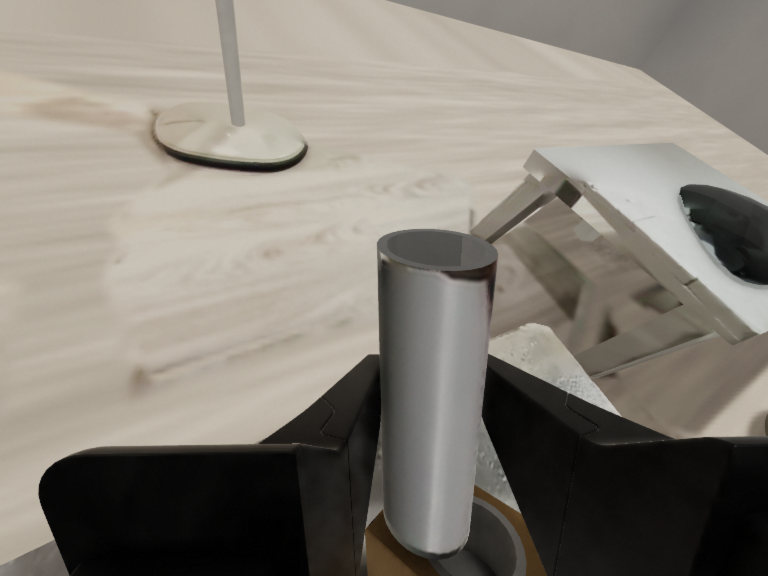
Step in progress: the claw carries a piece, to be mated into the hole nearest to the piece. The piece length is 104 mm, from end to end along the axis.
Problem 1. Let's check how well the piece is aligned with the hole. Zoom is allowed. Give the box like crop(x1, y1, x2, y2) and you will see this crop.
crop(220, 116, 680, 576)
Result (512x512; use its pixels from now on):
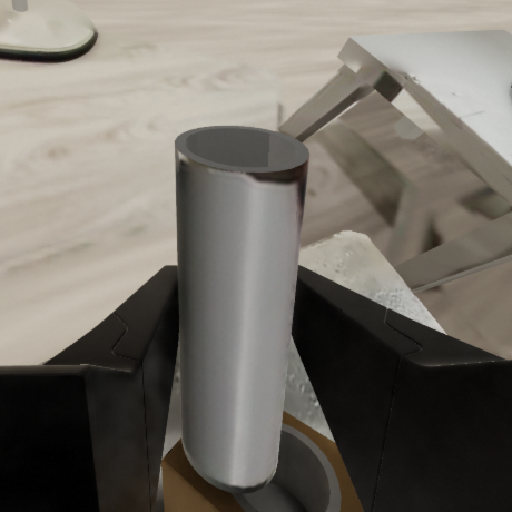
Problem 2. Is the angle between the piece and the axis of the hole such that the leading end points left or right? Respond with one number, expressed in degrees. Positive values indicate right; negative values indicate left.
-1
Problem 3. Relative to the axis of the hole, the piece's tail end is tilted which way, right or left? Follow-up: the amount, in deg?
1° right
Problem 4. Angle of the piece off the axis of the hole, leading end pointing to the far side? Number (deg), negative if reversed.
0
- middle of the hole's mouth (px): [277, 470]
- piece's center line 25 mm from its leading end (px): [229, 387]
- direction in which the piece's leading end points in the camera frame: [0.02, 0.94, 0.33]
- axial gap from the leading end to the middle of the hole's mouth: 9.8 mm
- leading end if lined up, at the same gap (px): [278, 449]
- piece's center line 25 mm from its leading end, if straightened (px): [228, 387]
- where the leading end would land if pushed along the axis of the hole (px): [227, 465]
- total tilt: 1°
